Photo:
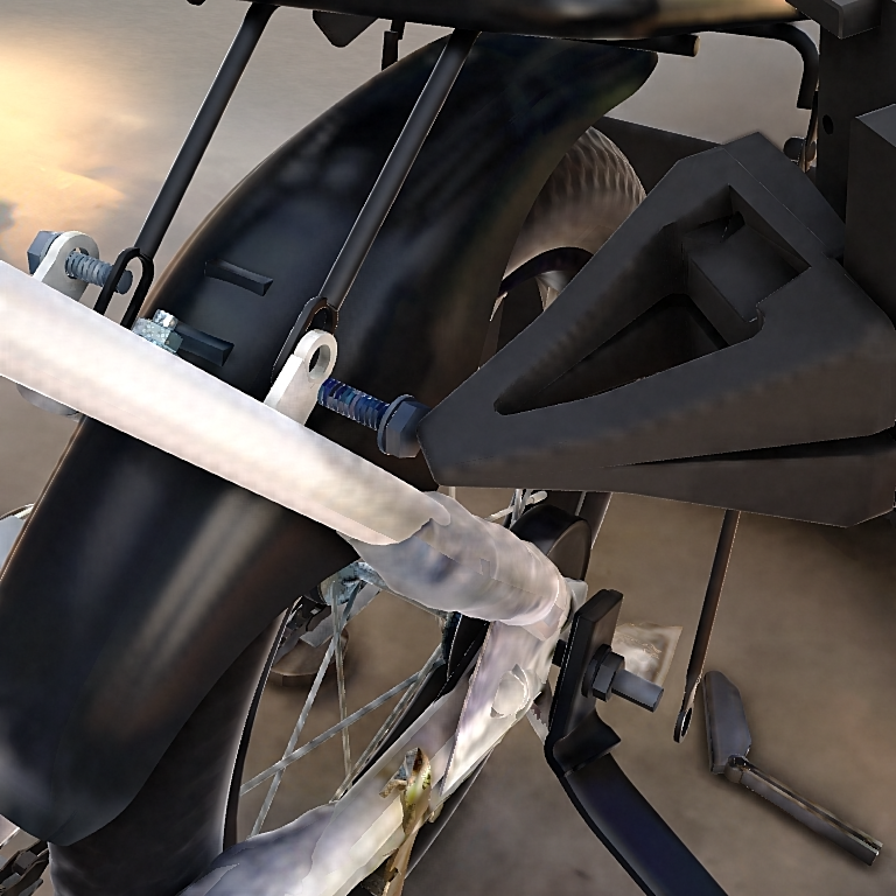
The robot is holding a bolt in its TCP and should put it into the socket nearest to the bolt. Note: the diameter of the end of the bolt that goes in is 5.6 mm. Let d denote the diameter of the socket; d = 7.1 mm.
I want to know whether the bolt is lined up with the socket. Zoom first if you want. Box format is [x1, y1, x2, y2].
[250, 250, 470, 470]
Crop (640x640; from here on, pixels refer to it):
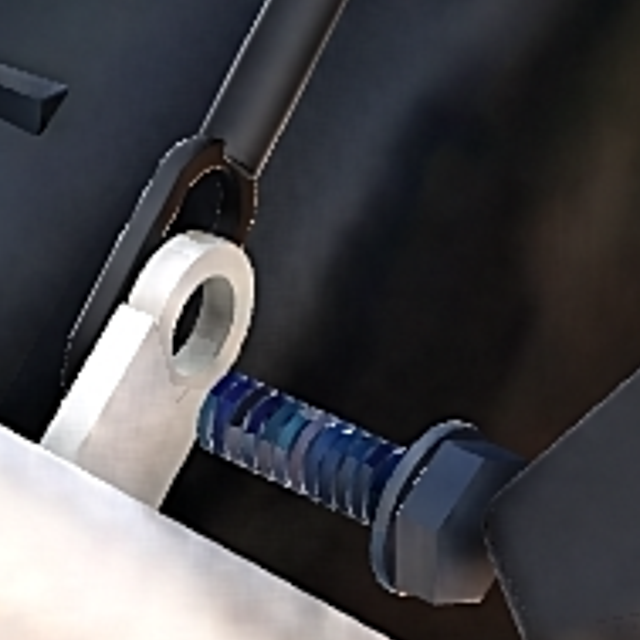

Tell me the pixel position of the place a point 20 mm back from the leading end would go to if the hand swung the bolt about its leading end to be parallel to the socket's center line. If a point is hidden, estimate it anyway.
(475, 509)

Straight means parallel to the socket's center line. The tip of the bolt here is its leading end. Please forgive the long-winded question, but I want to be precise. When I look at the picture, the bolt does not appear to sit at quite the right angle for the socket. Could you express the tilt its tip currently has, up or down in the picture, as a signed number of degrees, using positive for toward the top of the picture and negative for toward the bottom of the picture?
+3°

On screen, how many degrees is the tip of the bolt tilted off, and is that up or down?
3°, up

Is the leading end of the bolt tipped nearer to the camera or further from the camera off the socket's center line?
further

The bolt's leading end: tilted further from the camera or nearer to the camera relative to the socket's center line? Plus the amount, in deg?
further, 3°

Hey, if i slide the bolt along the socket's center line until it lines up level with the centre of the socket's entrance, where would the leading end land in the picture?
(150, 383)

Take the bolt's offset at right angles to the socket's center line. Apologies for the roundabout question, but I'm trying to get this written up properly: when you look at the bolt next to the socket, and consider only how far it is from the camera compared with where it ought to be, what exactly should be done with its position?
Move it farther from the camera

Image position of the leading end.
(223, 411)

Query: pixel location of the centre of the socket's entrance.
(204, 326)

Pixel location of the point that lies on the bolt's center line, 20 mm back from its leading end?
(462, 522)

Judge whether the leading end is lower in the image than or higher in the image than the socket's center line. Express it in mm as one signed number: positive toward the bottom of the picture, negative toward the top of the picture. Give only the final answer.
5.0

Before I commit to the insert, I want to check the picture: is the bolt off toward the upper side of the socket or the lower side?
It's off toward the lower side in the picture.

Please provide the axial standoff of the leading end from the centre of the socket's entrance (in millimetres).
6.1 mm

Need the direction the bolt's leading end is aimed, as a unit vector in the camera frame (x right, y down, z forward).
[-0.82, -0.38, 0.43]

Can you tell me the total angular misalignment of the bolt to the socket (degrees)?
4°
